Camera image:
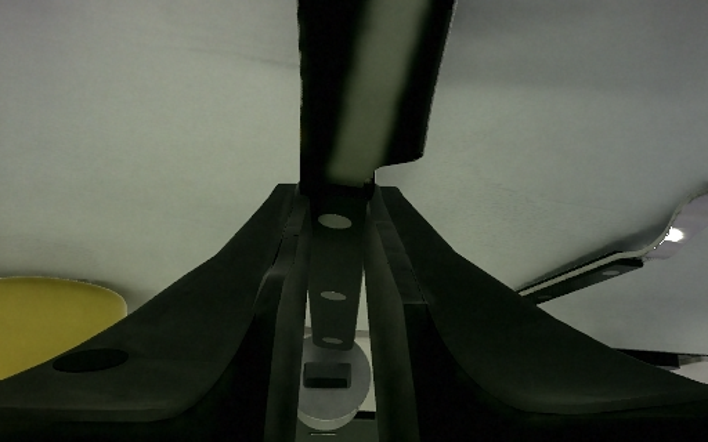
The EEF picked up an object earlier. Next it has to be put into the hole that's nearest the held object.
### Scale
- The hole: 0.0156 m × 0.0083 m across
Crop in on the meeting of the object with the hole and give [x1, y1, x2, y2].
[260, 260, 410, 410]
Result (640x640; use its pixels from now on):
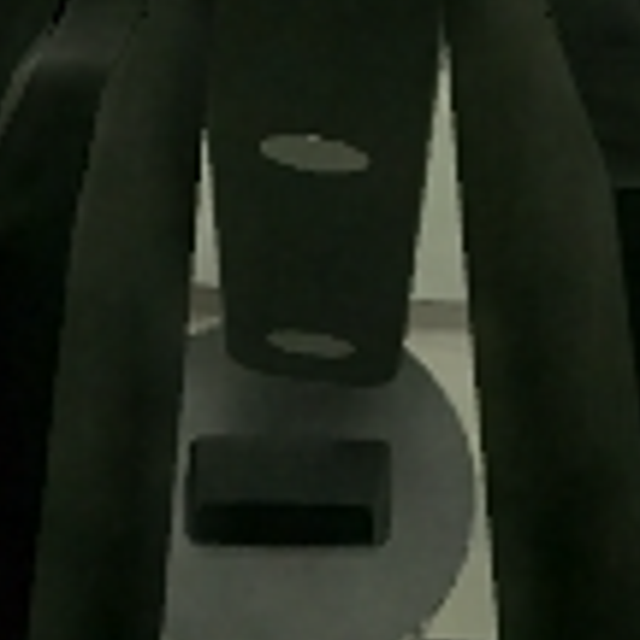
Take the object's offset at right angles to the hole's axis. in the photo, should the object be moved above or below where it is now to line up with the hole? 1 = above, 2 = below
2
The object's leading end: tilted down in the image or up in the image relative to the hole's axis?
Down
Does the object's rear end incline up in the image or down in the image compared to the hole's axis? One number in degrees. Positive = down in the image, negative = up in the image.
-3
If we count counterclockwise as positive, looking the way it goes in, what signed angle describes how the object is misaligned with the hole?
-7°
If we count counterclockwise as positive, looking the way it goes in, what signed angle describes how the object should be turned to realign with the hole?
7°
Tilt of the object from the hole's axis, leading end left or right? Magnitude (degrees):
Right, 1 degree
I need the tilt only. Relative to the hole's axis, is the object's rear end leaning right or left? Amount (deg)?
Left, 1 degree
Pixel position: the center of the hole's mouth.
(289, 491)
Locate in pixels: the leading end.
(315, 350)
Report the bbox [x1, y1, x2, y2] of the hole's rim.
[183, 434, 393, 549]
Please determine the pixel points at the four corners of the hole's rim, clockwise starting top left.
(187, 434), (393, 438), (392, 549), (183, 545)
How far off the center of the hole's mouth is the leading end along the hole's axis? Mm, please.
Can't tell exactly when looking along the axis: probably 0 to 6 mm. A side view would settle it.
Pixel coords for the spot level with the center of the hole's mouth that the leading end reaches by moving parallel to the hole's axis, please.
(315, 353)
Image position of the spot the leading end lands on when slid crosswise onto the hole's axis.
(289, 489)
